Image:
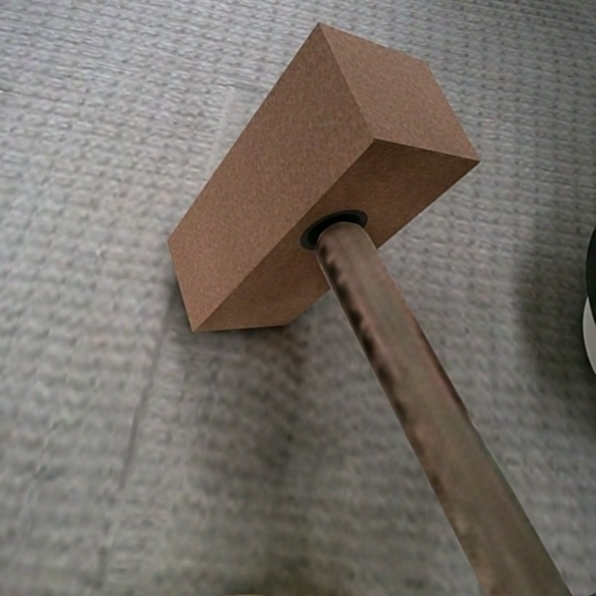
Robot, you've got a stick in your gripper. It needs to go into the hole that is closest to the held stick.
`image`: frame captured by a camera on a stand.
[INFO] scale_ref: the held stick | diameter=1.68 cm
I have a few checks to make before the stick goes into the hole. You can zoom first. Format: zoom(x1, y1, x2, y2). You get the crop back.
zoom(220, 180, 490, 450)
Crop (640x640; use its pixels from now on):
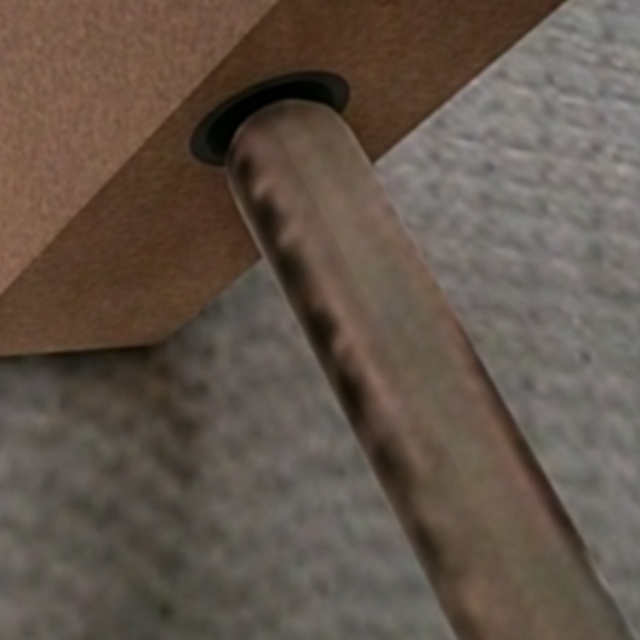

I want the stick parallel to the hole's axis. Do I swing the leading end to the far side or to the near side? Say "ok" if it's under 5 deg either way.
near side

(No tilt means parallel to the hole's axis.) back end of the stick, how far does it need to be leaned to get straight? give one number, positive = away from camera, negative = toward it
+9°

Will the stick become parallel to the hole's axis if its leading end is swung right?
yes

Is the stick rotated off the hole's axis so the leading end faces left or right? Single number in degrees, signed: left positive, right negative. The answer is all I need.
5
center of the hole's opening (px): x=270, y=121
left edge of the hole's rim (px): x=207, y=147
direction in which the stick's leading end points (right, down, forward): [-0.35, -0.79, 0.51]
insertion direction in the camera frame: [-0.32, -0.88, 0.36]
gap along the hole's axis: 1.2 mm
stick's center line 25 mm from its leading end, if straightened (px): x=345, y=302
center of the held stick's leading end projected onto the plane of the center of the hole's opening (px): x=271, y=122
